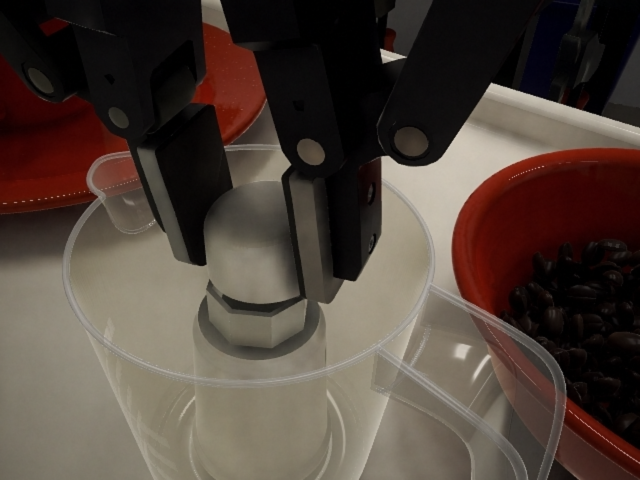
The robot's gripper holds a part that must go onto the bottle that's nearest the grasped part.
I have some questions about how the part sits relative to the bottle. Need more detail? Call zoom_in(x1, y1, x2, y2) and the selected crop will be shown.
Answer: zoom_in(150, 150, 350, 350)
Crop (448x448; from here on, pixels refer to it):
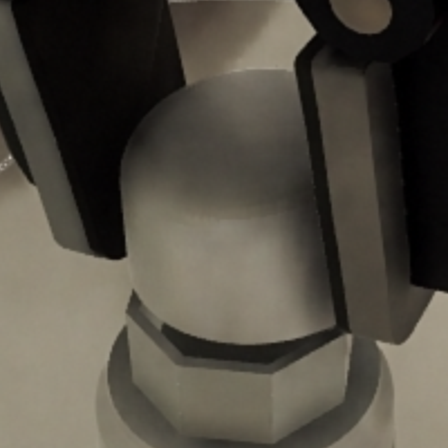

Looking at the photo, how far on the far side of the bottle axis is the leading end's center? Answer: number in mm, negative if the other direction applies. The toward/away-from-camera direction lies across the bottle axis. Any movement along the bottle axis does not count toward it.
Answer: 5.4

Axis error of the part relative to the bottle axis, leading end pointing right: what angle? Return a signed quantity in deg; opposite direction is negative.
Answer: 7

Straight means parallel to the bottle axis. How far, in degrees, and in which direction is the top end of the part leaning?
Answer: 7° to the left
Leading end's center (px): (267, 240)
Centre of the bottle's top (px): (243, 290)
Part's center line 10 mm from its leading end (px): (256, 173)
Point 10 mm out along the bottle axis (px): (241, 223)
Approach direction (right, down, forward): [-0.05, 0.77, 0.63]
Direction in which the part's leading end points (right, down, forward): [0.07, 0.75, 0.66]
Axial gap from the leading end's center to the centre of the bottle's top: 2.7 mm
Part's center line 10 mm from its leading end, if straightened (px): (266, 171)
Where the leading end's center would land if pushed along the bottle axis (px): (267, 257)
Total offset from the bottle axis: 6.1 mm
